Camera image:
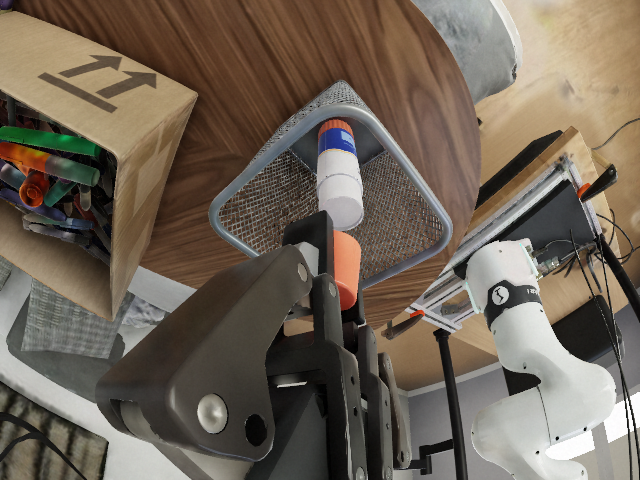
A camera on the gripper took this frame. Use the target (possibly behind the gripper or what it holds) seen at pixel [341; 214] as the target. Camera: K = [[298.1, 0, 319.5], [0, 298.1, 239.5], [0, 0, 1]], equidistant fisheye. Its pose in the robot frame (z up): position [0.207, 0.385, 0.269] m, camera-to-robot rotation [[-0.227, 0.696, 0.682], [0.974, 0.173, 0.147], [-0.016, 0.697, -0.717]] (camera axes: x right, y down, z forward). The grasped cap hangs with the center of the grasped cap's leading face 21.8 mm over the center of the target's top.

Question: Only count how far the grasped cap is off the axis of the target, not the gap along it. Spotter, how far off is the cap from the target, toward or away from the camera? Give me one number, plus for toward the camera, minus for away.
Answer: -2.6 mm

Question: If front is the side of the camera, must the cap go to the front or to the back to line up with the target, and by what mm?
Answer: To the front, 2.6 mm.

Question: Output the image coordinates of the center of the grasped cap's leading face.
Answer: [332, 249]

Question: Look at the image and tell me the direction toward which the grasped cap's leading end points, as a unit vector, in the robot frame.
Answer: [-0.11, 0.11, -0.99]

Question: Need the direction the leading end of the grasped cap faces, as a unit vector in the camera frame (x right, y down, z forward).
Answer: [0.15, -0.75, 0.65]

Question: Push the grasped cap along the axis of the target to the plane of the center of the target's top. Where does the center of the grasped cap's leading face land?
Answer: [331, 218]

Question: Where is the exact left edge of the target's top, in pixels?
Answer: [318, 215]

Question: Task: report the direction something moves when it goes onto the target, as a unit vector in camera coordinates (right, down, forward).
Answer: [0.02, -0.70, 0.72]

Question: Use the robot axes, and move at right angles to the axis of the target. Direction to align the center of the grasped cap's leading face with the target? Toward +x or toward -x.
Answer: -x

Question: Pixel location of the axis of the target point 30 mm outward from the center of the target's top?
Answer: [343, 258]

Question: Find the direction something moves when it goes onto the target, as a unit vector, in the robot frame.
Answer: [0.00, 0.00, -1.00]

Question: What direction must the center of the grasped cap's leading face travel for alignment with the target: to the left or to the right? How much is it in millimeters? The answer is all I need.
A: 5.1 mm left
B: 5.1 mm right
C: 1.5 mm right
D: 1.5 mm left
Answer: B

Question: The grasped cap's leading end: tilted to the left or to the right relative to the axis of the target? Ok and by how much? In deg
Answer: 7.8 degrees right

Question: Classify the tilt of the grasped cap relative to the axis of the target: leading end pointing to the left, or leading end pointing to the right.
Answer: Right
